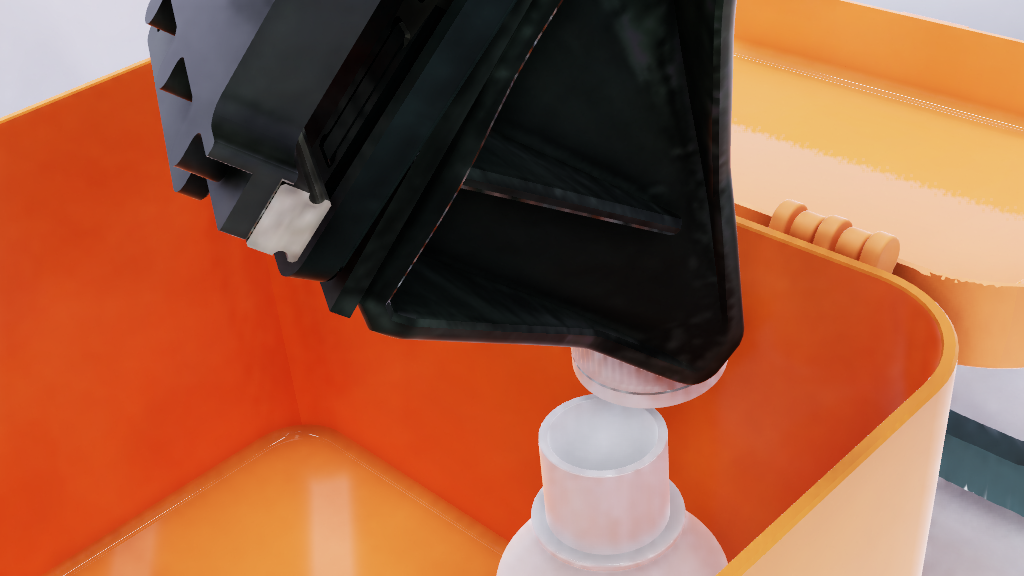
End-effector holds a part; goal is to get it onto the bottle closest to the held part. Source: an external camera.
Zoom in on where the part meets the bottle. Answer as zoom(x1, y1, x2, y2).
zoom(460, 210, 810, 560)
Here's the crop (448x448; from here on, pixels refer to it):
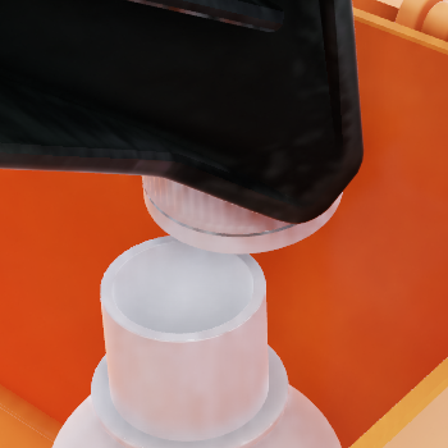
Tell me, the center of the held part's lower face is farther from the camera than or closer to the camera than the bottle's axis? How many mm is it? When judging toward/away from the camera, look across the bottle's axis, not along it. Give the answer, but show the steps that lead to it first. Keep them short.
Bottom at (242, 186), bottle at (182, 285)
Gap along the axis ≈ 6.8 mm
Pushed straight on, it lands at (244, 224)
Its miss has a component of 58.1 px farther from the camera
Scale that way ≈ 4.49 px/mm
Offset = 58.1 / 4.49 = 12.9 mm
Answer: 12.9 mm farther
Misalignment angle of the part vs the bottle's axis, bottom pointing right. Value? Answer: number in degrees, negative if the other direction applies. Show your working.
Bottom at (242, 186)
10 mm back along its center line: (239, 132)
If it were straight, that would be at (240, 129)
The difference has a component of 1.3 px left
At about 7.27 px/mm, that's 1.3 / 7.27 = 0.2 mm
Its top leans asin(0.2 / 10) = 1° that way, so its bottom points right
Answer: 1
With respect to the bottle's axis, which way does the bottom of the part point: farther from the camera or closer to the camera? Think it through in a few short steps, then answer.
Bottom at (242, 186)
10 mm back along its center line: (239, 132)
If it were straight, that would be at (240, 129)
The difference has a component of 2.9 px closer to the camera
At about 4.15 px/mm, that's 2.9 / 4.15 = 0.7 mm
Its top leans asin(0.7 / 10) = 4° that way, so its bottom points farther from the camera
Answer: farther
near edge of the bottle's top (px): (184, 342)
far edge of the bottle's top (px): (181, 233)
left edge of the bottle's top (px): (99, 288)
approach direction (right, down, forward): [0.09, 0.83, 0.55]
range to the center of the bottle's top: 23.5 cm
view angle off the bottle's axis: 50 degrees
